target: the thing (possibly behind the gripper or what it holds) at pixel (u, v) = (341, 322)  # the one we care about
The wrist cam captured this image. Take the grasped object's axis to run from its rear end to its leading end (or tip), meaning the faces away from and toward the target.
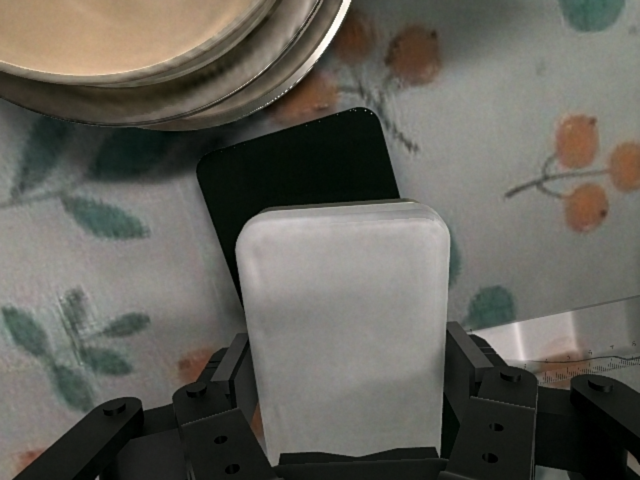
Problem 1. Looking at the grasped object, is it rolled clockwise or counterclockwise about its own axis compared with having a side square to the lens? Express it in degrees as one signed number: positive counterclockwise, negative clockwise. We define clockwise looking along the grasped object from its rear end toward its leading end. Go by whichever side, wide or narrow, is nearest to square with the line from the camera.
-1
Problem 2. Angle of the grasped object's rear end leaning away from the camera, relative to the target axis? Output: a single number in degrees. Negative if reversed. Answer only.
+11
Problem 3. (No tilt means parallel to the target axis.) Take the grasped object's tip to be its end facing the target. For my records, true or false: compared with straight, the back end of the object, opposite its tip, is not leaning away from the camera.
False
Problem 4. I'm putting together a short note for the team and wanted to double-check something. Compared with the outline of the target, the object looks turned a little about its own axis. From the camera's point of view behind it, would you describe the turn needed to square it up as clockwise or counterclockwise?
Counterclockwise
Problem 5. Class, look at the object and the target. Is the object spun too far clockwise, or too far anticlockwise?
clockwise
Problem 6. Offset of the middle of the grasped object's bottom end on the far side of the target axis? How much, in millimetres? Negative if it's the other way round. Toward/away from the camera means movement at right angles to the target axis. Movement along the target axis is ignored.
-1
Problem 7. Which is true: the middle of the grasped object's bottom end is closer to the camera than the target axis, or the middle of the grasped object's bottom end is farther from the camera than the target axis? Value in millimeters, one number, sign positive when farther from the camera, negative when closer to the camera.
-1
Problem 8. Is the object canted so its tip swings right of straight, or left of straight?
Right
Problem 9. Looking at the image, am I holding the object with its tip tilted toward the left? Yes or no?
No
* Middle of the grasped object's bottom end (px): [346, 335]
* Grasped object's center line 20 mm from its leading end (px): [349, 371]
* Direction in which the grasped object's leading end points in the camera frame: [0.01, -0.37, 0.93]
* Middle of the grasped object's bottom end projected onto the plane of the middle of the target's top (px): [342, 321]
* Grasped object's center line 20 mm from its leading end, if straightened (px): [352, 359]
